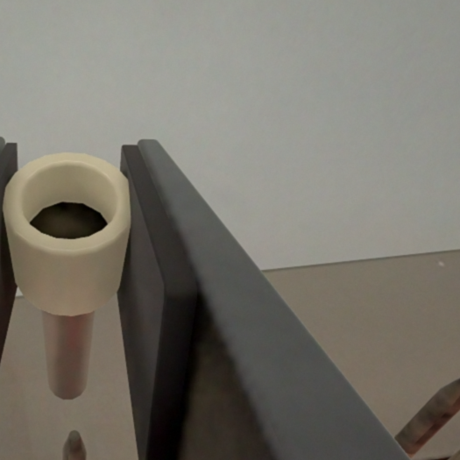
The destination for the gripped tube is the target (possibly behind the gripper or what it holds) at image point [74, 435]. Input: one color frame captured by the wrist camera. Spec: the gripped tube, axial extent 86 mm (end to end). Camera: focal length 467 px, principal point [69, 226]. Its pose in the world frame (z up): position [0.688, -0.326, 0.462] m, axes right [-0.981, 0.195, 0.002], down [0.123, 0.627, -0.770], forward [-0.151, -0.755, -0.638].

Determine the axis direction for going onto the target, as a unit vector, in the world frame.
[0.00, 0.00, -1.00]

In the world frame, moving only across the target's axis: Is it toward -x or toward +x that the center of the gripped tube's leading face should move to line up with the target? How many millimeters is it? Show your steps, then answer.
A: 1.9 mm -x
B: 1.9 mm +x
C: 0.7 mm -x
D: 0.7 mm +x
Move to the right ≈ 2.4 mm, along [-0.98, 0.21, 0.00]
Move further from the camera ≈ -2.1 mm, along [-0.21, -0.98, 0.00]
x: 2.4 × -0.98 + -2.1 × -0.21 = -1.9 mm
Answer: A

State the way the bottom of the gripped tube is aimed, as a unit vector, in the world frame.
[-0.04, -0.23, -0.97]

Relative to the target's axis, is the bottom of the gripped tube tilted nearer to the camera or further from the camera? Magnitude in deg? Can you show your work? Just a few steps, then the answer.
If it were straight, the gripped tube would be seen about 32° from end-on
It's seen about 19° from end-on
Its top leans 32 - 19 = 13° nearer to the camera, so its bottom points further from the camera
Answer: further, 13°

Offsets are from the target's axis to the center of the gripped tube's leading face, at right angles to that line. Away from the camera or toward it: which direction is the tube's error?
Away from the camera.

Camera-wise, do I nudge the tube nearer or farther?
nearer
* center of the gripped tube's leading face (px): [67, 379]
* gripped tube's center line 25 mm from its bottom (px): [67, 348]
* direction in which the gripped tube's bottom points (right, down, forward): [-0.01, 0.60, 0.80]
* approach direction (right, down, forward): [0.00, 0.77, 0.64]
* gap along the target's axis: 31.3 mm
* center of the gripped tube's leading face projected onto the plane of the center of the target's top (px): [67, 429]
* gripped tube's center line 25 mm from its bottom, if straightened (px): [67, 328]
